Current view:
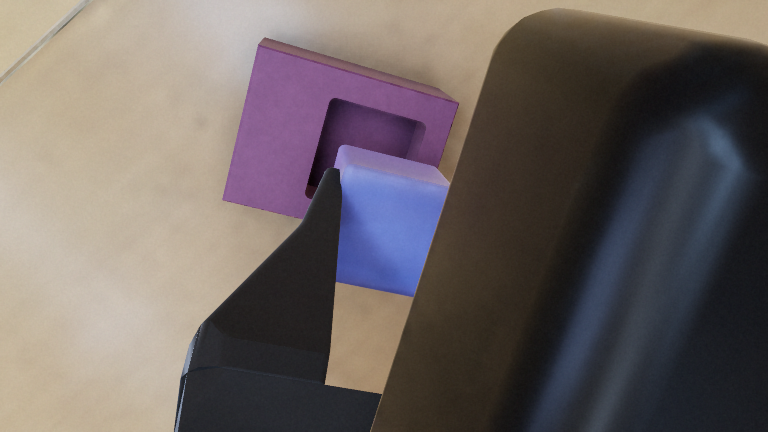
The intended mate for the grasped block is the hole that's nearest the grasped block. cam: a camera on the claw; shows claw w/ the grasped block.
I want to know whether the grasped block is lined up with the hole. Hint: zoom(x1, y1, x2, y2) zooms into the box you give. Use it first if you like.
zoom(220, 40, 520, 340)
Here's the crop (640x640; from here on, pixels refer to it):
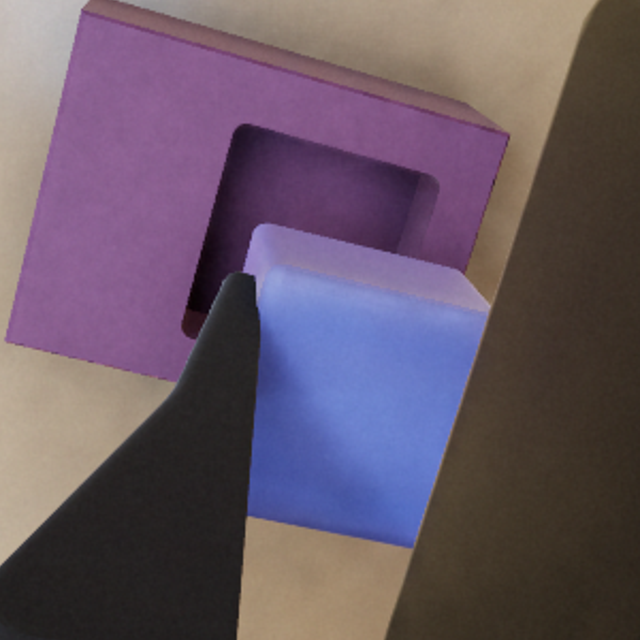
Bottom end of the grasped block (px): (331, 352)
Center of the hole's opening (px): (310, 257)
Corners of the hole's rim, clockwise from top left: (236, 120), (443, 178), (378, 384), (178, 335)
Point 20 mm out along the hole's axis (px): (323, 293)
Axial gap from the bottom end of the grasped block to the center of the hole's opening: 27.2 mm
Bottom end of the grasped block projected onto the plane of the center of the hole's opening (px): (312, 296)
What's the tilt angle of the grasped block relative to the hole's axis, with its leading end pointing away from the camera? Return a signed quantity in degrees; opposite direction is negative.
1
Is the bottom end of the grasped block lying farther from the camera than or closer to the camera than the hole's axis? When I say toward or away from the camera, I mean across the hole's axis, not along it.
Farther
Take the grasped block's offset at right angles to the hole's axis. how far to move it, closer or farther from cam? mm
closer, 5.9 mm
